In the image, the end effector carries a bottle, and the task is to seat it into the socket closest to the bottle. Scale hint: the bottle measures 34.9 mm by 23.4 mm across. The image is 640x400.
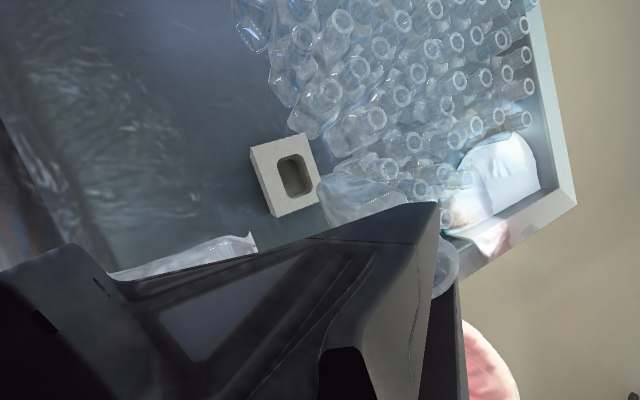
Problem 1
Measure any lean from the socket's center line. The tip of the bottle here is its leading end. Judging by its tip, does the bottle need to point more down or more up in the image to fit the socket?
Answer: down

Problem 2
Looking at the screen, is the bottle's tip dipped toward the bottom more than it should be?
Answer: No

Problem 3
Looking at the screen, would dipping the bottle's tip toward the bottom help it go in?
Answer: Yes

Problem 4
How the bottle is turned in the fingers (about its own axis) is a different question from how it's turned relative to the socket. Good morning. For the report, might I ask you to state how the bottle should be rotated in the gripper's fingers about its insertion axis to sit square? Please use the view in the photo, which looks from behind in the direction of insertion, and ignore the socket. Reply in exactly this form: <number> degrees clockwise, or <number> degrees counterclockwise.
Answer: 3 degrees counterclockwise

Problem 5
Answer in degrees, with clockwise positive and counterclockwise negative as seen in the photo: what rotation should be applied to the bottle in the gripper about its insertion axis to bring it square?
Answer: -3°

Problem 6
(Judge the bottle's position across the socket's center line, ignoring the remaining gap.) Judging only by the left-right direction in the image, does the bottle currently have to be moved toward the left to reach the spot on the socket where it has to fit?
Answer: Yes

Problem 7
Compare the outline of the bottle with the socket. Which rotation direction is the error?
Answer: Counterclockwise

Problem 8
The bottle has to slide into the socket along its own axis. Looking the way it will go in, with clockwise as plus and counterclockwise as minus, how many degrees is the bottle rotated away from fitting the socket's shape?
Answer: -5°

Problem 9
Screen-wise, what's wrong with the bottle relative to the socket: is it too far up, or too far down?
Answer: It's too far down on the screen.

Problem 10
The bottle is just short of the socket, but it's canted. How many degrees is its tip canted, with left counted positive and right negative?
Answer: -6°
